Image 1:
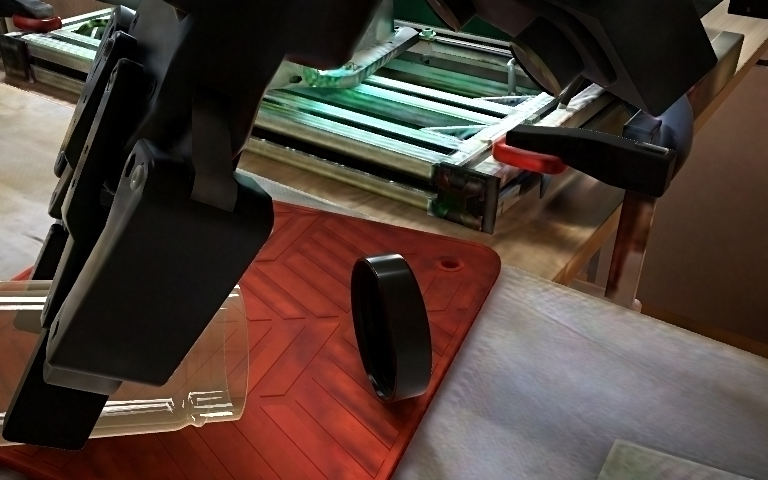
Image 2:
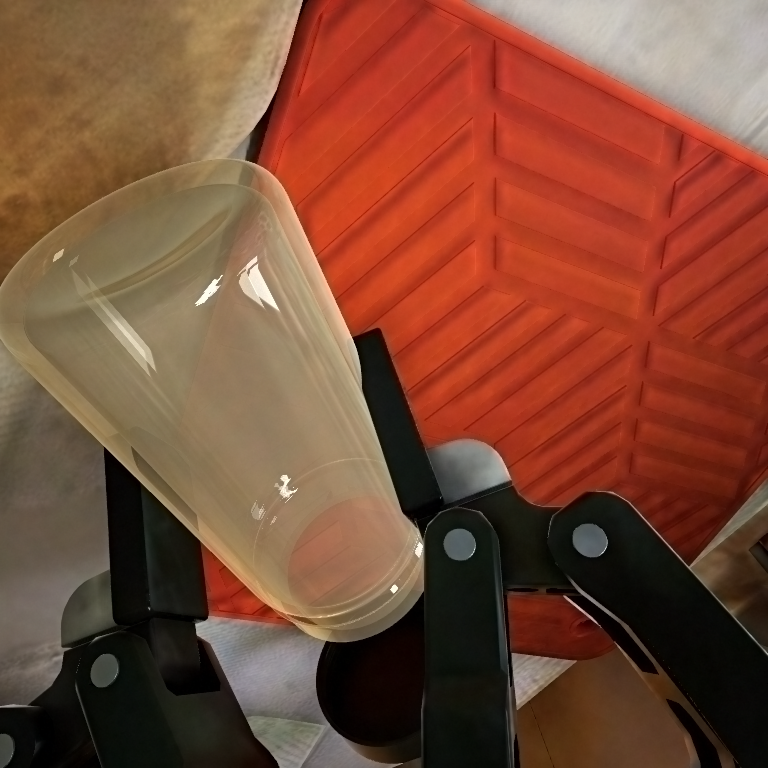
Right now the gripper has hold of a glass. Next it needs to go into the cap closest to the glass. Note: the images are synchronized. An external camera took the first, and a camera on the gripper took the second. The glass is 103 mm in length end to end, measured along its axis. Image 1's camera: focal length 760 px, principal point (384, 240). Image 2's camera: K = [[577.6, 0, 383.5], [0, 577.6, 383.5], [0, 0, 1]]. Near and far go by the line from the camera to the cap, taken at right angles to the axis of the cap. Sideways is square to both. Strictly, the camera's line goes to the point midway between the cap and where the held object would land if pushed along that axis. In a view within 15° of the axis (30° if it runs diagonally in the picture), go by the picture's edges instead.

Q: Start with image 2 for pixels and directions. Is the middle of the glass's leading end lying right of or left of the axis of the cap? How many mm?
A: Right, 6.2 mm

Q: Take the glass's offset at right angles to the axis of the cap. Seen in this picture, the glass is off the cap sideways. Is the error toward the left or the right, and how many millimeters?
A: Toward the right, 6.2 mm

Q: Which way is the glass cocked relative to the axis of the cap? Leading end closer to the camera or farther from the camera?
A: Farther

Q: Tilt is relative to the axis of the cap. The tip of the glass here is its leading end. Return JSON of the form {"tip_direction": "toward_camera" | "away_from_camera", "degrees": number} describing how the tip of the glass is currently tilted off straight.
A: {"tip_direction": "away_from_camera", "degrees": 9}

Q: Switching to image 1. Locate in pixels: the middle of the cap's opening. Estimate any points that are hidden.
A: (371, 329)

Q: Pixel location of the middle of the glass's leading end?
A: (235, 350)

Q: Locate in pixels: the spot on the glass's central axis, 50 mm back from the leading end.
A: (69, 358)

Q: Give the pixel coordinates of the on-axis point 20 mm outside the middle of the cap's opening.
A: (314, 341)

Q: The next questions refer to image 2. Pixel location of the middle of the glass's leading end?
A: (354, 557)

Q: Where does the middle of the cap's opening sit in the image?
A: (389, 659)

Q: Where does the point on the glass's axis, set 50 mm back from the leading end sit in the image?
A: (276, 444)

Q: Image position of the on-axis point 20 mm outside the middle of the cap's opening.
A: (367, 623)

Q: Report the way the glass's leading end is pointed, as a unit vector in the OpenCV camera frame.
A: [0.29, 0.68, 0.67]

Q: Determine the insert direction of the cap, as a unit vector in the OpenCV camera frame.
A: [0.33, 0.78, 0.53]

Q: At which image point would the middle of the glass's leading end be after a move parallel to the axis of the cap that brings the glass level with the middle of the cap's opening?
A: (406, 647)

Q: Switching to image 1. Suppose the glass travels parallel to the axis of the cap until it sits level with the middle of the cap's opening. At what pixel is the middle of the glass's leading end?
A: (366, 324)
